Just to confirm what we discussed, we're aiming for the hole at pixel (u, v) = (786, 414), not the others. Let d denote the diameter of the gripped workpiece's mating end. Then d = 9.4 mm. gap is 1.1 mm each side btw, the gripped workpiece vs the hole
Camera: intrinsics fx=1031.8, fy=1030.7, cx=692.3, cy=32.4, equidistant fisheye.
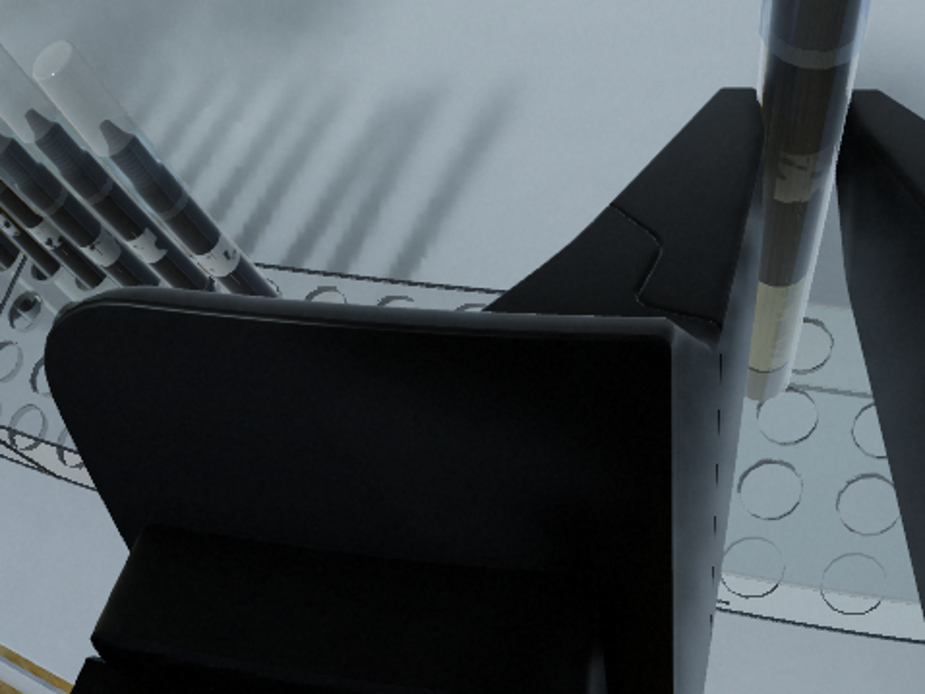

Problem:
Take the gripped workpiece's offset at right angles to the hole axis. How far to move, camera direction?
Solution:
5.2 mm away from the camera.
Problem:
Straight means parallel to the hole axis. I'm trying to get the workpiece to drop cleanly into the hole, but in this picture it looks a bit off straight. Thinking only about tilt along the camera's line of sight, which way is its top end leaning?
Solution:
Toward the camera
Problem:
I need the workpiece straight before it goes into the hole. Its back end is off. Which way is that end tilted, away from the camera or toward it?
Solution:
Toward the camera.
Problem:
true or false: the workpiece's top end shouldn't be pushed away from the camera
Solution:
false
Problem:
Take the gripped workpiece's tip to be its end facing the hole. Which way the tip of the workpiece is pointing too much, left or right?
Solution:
It points too much to the left.
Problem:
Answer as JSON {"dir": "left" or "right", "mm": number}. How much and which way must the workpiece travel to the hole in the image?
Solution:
{"dir": "right", "mm": 2.8}
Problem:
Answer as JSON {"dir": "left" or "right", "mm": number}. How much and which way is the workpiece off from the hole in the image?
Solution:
{"dir": "left", "mm": 2.8}
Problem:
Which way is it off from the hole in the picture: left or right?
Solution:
Left
